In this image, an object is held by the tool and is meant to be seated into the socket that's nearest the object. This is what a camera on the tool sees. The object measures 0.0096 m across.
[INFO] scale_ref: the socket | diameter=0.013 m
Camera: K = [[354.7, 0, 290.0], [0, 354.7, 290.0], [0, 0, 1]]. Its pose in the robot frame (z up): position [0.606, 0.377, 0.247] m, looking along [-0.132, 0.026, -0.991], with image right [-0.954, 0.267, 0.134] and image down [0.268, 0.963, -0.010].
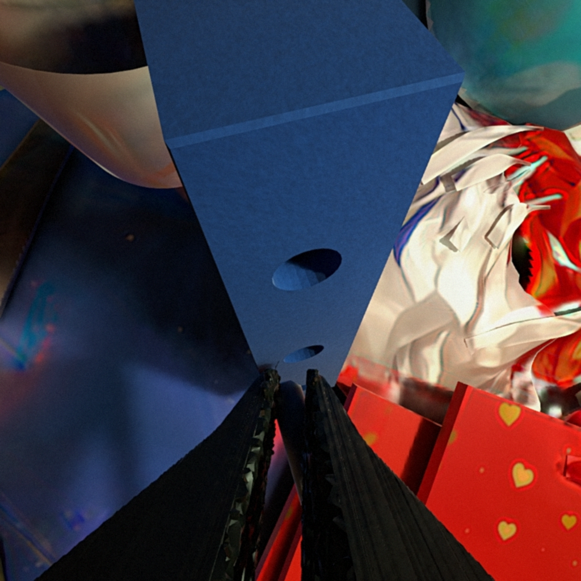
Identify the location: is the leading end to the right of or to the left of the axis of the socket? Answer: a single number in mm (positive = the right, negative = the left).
-9
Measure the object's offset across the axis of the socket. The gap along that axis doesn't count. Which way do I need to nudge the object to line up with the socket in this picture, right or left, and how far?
Right, 9 mm
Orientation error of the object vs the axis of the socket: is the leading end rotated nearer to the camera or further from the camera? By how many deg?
17 degrees nearer
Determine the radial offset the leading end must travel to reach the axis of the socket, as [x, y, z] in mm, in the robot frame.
[-8.6, 0.0, 0.0]
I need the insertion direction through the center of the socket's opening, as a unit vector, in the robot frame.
[0.00, -0.89, -0.46]
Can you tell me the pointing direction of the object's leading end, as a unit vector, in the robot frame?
[0.01, -0.98, -0.18]
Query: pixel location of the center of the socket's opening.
(303, 354)
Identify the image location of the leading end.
(283, 382)
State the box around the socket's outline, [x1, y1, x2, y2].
[283, 345, 324, 362]
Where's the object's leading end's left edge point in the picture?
(270, 386)
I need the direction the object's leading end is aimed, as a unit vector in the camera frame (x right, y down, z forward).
[-0.29, -0.94, 0.15]
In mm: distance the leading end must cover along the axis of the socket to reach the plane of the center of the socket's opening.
6 mm
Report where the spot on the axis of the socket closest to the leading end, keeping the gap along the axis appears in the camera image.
(310, 374)
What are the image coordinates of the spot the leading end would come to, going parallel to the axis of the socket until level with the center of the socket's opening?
(277, 362)
